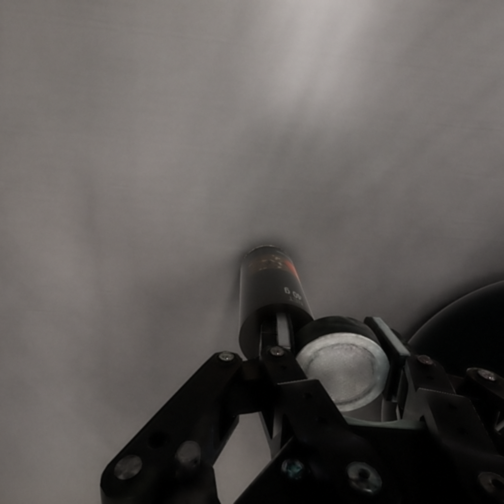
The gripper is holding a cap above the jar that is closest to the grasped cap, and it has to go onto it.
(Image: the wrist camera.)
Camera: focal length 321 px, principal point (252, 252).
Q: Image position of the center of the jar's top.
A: (278, 338)
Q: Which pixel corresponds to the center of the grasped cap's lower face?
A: (332, 354)
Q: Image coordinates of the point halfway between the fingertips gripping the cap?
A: (323, 330)
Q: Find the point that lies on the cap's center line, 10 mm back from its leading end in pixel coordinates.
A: (338, 370)
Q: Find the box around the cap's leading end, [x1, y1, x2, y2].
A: [287, 315, 378, 389]
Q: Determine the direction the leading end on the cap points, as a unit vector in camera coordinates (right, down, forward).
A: [0.02, -0.37, 0.93]
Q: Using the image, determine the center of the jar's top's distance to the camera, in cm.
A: 16.7 cm
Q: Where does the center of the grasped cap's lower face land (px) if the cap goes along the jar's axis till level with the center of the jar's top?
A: (323, 331)
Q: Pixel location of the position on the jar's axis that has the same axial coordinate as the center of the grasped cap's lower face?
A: (282, 363)
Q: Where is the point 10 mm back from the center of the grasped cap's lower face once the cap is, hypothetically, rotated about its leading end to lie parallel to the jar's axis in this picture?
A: (339, 369)
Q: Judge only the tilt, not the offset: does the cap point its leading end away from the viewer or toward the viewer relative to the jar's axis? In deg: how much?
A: toward, 1 deg
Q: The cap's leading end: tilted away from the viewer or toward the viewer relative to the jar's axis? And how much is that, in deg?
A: toward, 1 deg
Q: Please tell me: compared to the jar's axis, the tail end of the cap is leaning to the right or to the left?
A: left
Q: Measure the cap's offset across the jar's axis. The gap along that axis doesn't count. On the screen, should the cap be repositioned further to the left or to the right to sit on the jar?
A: It should be repositioned further to the left.
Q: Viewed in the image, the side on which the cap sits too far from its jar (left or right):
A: Right
